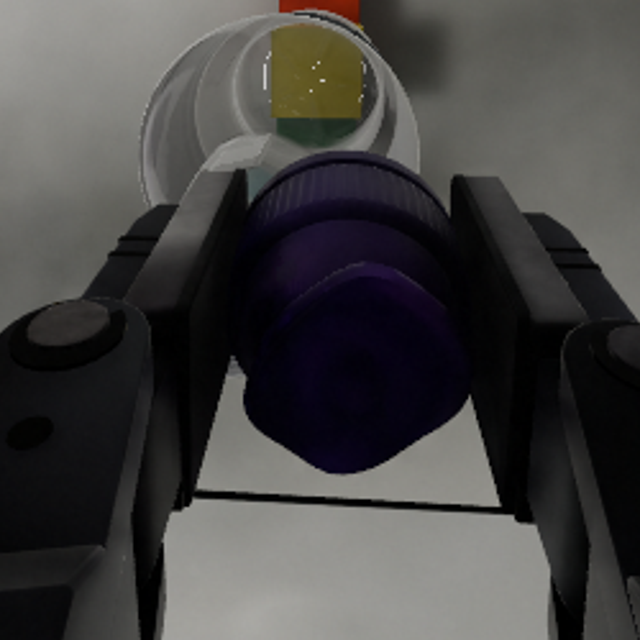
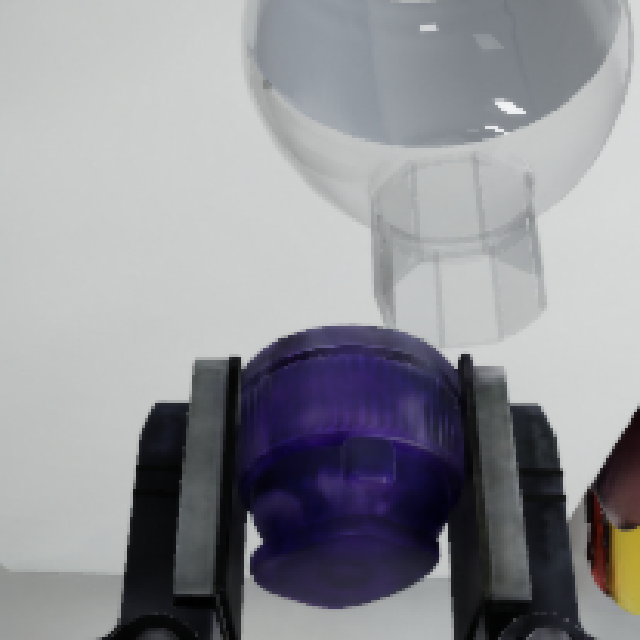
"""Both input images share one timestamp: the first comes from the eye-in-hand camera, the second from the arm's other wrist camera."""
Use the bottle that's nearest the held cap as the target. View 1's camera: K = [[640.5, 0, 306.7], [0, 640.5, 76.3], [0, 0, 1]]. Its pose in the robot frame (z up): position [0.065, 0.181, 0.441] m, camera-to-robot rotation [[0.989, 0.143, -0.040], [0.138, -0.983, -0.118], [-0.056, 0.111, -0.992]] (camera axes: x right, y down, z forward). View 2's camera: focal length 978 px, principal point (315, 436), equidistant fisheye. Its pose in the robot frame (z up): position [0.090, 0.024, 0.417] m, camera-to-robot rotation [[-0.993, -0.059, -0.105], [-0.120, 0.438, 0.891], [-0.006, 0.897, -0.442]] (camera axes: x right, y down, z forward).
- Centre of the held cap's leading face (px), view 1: (346, 253)
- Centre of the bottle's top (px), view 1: (246, 234)
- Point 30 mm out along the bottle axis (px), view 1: (210, 319)
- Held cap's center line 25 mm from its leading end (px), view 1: (349, 363)
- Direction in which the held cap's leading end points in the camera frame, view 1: [0.05, -0.21, 0.98]
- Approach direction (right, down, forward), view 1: [0.06, -0.11, 0.99]
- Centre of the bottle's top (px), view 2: (462, 302)
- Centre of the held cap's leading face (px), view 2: (348, 393)
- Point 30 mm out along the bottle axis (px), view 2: (477, 488)
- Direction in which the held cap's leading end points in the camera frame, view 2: [0.01, -0.85, 0.53]
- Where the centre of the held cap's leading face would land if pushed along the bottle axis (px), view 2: (347, 311)
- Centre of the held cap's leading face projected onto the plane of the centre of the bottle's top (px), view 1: (346, 221)
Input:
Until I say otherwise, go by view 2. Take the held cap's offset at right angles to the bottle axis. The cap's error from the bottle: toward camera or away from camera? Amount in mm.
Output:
Away from camera, 1.0 mm.
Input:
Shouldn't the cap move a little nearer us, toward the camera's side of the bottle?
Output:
Yes
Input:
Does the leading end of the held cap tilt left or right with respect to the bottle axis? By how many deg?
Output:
0°
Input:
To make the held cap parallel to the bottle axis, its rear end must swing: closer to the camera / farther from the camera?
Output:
Farther
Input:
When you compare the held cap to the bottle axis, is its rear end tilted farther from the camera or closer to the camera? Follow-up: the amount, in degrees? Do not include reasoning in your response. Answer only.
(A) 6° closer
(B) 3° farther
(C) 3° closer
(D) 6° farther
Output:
A
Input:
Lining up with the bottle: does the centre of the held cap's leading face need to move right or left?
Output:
Right
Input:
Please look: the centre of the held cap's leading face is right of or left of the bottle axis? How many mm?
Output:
Left, 17.2 mm
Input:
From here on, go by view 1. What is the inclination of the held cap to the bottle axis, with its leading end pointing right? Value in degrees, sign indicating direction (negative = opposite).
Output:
-1
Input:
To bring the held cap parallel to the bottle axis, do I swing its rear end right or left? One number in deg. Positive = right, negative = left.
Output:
-1
